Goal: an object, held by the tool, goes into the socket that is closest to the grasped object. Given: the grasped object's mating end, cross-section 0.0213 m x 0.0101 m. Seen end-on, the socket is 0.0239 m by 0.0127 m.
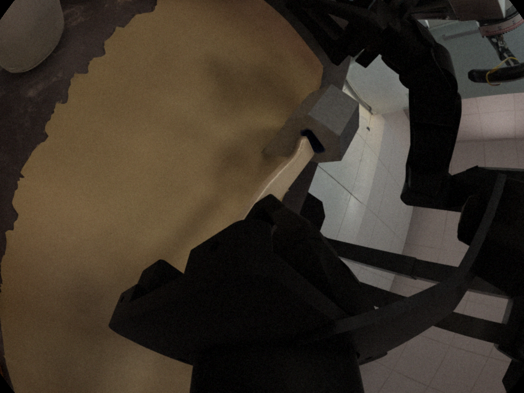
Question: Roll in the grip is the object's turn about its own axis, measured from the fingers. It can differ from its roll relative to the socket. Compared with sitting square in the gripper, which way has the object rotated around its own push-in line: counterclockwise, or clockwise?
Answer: It has rotated clockwise, by 15 degrees.
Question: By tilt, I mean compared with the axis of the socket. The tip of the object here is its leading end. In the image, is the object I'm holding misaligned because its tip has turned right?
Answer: Yes
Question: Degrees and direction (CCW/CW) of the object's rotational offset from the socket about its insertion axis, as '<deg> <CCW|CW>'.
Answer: 17 CW
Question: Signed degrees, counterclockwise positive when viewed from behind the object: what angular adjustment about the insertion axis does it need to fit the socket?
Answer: +17
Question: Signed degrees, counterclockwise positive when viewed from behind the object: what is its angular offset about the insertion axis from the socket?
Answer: -17
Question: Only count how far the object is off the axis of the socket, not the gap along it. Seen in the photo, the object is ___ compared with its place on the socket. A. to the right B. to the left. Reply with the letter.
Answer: B
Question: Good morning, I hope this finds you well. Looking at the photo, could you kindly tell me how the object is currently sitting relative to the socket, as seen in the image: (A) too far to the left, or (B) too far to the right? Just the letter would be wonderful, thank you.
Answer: A
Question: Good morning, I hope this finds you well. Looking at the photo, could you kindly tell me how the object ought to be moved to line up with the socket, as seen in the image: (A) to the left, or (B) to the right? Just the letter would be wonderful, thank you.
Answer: B
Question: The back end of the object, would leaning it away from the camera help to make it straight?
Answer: No
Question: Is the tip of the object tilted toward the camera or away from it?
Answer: toward
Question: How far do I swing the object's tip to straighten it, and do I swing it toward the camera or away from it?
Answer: 2°, away from the camera
